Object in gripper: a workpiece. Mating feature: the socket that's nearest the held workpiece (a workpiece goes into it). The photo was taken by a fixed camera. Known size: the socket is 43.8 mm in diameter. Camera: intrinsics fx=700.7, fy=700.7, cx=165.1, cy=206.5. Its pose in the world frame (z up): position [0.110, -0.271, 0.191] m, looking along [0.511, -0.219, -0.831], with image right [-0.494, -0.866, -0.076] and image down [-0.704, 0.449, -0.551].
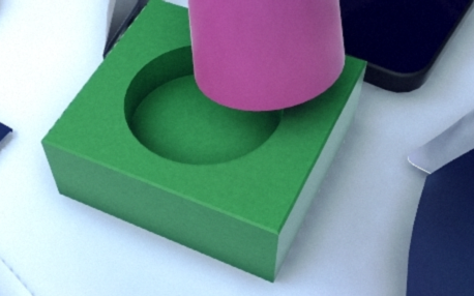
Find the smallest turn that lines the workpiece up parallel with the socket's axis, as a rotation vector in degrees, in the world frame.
[1, -12, 0]
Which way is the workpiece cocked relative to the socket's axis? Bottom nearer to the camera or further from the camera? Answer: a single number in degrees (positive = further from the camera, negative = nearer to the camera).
-10
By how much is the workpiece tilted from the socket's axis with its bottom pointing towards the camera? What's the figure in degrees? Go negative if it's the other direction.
10
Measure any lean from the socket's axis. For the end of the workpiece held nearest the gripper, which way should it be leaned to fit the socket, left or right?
right
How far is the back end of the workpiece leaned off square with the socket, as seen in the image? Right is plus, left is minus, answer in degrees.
-7°
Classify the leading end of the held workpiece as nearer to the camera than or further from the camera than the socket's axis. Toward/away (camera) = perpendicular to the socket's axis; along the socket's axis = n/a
further
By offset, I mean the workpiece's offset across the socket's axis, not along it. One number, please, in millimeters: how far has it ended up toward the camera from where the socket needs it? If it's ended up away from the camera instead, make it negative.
-5.5 mm
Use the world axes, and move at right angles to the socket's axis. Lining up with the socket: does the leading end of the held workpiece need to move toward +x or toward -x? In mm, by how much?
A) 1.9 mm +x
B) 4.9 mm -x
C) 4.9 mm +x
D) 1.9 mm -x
C
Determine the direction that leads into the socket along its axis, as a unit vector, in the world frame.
[0.00, 0.00, -1.00]
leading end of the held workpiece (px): (268, 63)
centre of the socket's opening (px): (203, 100)
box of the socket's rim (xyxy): [124, 44, 284, 164]
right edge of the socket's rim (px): (284, 100)
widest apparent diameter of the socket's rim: 160 px
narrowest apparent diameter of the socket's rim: 120 px
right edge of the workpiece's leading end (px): (344, 54)
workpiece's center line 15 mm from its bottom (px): (263, 13)
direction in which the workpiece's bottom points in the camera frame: [0.19, 0.68, 0.71]
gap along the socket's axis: 8.5 mm
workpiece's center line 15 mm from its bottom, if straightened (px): (270, 19)
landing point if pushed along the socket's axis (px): (266, 85)
